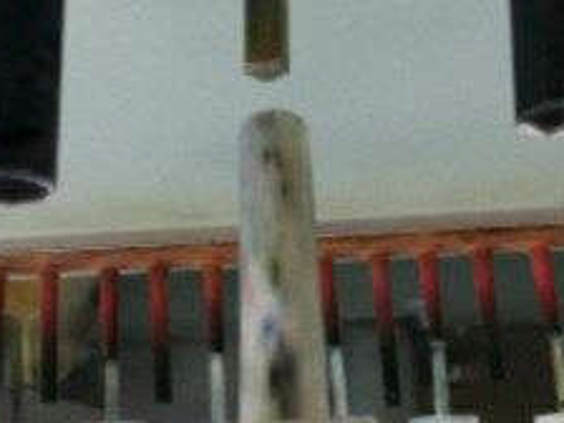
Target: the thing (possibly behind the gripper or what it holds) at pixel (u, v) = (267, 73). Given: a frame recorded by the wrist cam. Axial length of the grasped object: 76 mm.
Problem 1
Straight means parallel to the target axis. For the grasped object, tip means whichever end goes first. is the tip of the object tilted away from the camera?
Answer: yes
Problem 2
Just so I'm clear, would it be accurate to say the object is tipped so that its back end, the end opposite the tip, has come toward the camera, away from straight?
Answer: Yes
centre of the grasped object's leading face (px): (274, 133)
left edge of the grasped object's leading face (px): (238, 135)
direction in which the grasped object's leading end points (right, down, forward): [-0.04, -0.82, 0.57]
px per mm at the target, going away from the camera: 2.6
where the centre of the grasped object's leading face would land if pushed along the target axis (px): (271, 72)
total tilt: 19.7°
